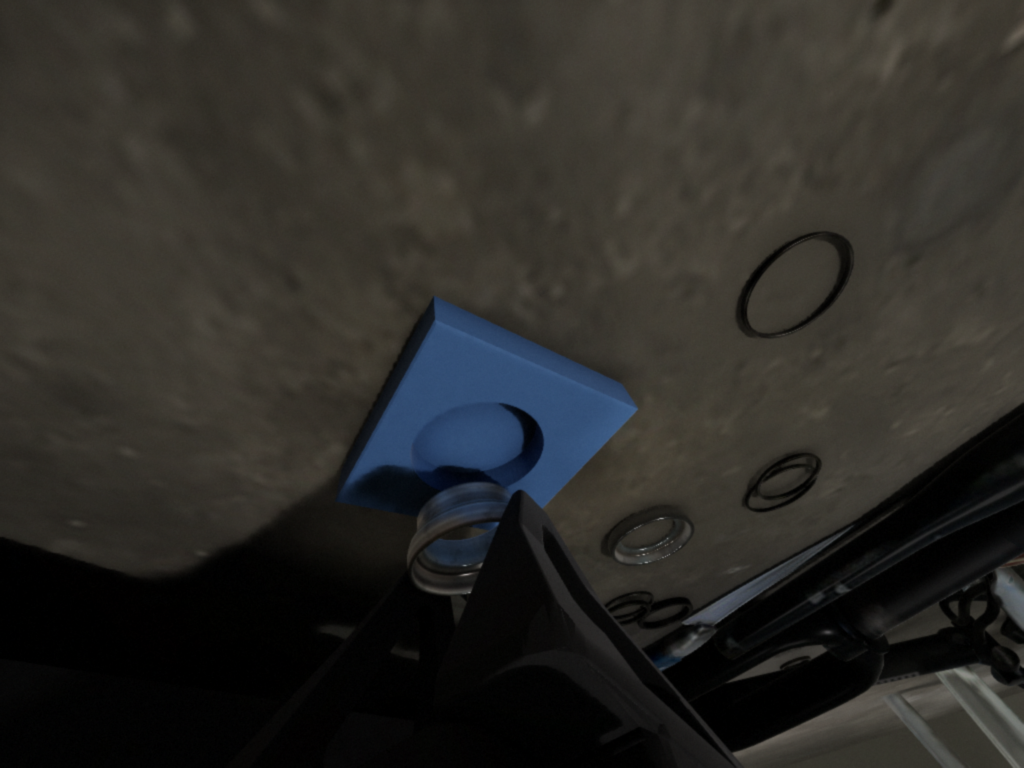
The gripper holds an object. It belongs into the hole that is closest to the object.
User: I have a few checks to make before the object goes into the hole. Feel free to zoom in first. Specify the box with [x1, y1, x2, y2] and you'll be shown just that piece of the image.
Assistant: [280, 340, 560, 620]
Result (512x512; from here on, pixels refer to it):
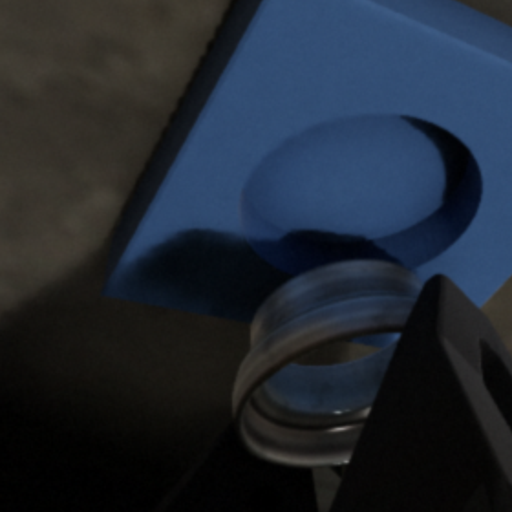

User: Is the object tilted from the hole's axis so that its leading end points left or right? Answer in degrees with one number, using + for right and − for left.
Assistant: -5

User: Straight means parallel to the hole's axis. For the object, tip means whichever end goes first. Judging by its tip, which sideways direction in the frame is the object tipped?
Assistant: Left

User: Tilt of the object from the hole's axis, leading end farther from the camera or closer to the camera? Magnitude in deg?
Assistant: 0°

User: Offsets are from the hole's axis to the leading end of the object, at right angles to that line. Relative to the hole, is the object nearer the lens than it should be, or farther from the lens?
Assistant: Farther

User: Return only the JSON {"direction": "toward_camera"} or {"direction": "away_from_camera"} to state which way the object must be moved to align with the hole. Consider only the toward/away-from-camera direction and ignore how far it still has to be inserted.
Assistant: {"direction": "toward_camera"}
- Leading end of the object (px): (341, 317)
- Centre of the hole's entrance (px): (363, 206)
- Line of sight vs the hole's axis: 48°
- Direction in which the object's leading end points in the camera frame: [-0.26, -0.59, 0.76]
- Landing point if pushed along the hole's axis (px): (337, 278)
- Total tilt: 5°
